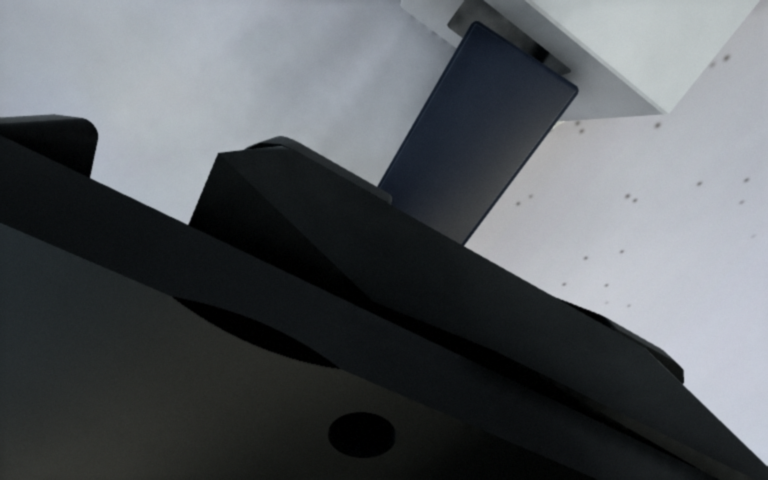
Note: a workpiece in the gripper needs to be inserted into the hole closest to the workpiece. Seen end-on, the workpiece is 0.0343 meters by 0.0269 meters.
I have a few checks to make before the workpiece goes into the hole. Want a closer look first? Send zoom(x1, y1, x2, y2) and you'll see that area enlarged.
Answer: zoom(380, 0, 750, 370)
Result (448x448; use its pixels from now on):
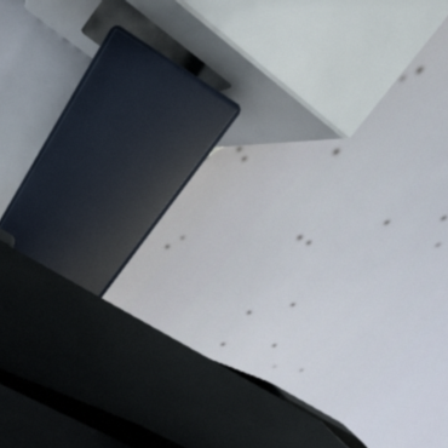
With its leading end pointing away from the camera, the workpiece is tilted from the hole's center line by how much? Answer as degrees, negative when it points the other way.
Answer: -6.9
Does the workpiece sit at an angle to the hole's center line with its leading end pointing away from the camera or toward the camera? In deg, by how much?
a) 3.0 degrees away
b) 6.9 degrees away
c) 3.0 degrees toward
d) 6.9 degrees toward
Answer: d
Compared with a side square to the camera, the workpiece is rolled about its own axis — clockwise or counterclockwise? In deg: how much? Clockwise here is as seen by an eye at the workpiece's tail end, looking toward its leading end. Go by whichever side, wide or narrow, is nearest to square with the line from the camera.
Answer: 7.0 degrees clockwise
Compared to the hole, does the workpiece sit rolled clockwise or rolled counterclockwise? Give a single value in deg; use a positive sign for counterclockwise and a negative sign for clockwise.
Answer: +7.6
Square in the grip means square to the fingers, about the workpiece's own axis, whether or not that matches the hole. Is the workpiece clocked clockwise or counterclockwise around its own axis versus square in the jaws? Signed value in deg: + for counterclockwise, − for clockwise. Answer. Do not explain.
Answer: +7.7
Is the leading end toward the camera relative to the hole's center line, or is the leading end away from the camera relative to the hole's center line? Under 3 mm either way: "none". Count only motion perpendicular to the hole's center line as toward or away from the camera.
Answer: none
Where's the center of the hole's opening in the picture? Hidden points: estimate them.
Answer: (149, 56)
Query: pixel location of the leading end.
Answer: (165, 75)
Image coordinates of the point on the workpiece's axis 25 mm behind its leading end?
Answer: (105, 166)
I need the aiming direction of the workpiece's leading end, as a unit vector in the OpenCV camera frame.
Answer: [0.50, -0.79, -0.36]
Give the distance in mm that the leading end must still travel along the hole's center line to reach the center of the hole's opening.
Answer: 2.4 mm
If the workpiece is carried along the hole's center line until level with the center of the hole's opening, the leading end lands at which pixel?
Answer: (171, 65)
